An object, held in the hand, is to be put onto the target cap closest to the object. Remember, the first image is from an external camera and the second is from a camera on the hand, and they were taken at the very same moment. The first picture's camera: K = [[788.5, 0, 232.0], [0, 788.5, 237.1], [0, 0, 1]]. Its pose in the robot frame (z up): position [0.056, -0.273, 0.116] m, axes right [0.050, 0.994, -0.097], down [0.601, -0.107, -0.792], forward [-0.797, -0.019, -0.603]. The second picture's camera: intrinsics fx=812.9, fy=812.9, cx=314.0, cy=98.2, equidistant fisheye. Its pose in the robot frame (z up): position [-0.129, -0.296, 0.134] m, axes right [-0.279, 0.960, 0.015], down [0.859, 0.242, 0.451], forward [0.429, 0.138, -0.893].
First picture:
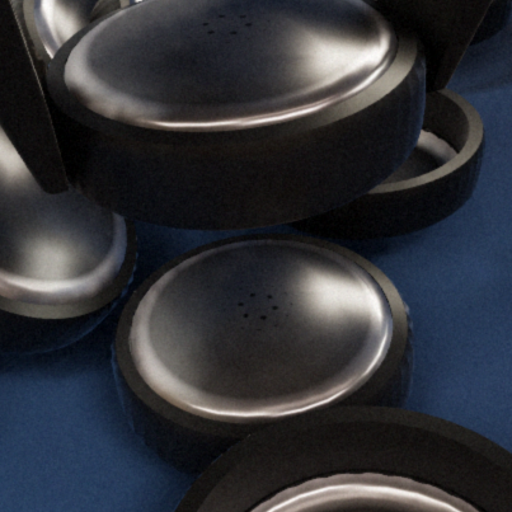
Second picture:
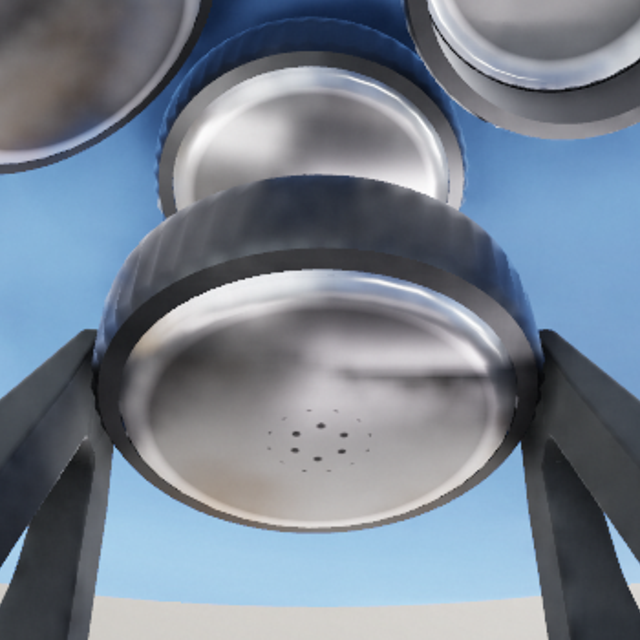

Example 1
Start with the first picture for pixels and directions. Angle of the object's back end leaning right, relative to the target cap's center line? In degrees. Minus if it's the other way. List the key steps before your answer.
Leading end at [236, 122]
10 mm back along its center line: [231, 64]
If it were straight, that would be at [230, 64]
The difference has a component of 0.2 px right
At about 6.64 px/mm, that's 0.2 / 6.64 = 0.0 mm
Its back end leans asin(0.0 / 10) = 0° that way
Final answer: 0

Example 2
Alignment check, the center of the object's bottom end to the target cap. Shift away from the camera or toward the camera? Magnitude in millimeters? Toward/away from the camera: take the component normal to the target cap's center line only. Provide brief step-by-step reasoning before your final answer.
The first picture: leading end at [236, 122], target cap at [257, 305]
The second picture: leading end at [317, 348], target cap at [311, 203]
Let g be the gap along the axis, d the offset away from the first picture's camera, and s the offset to the right in the first picture
s ≈ -0.2 mm
In the first picture it looks 29.1 mm out along the axis: 0.74 g + 0.67 d = 29.1
In the second picture it looks 19.6 mm out along the axis: 0.56 g - 0.79 d + 0.25 s = 19.6
Solving: g = 37.7 mm, d = 1.8 mm
Final answer: 1.8 mm toward

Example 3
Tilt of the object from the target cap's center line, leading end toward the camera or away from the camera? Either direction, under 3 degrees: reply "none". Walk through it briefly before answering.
Leading end at [236, 122]
10 mm back along its center line: [231, 64]
If it were straight, that would be at [230, 64]
The difference has a component of 0.4 px toward the camera
At about 2.85 px/mm, that's 0.4 / 2.85 = 0.1 mm
Its back end leans asin(0.1 / 10) = 1° that way, so its leading end points away from the camera
Final answer: none
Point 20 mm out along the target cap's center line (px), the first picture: [248, 218]
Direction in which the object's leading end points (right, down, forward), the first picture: [0.09, 0.78, 0.61]
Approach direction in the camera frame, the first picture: [0.10, 0.79, 0.60]
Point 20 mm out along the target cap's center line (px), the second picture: [313, 277]
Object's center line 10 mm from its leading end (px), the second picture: [318, 403]
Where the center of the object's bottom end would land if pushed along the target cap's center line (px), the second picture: [313, 194]
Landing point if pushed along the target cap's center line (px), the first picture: [255, 299]
